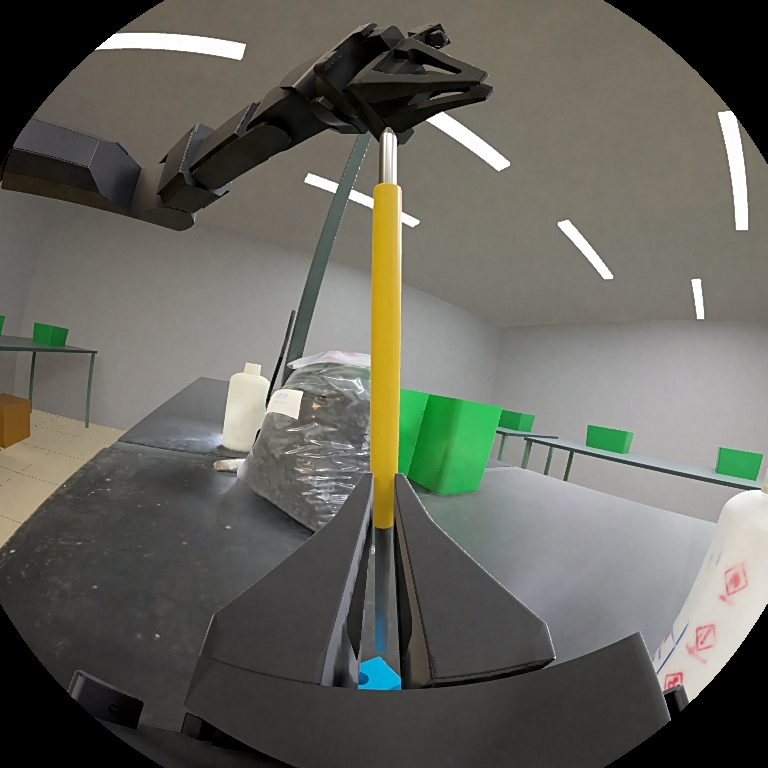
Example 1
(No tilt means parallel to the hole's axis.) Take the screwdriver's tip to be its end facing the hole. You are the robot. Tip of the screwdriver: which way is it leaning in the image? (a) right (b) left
a
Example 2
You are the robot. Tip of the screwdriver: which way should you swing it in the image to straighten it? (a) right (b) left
b
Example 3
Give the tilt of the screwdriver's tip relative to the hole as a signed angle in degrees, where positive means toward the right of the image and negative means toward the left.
+8°
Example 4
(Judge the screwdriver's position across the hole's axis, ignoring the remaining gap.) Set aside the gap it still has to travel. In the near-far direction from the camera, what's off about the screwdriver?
It's too far from the camera.
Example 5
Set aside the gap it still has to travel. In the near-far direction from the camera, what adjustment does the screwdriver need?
Move it nearer the camera.
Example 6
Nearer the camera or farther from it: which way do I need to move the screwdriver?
Nearer the camera.
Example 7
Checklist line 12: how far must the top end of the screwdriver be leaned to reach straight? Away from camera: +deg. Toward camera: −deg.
10°
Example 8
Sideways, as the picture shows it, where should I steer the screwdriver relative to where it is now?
Further left
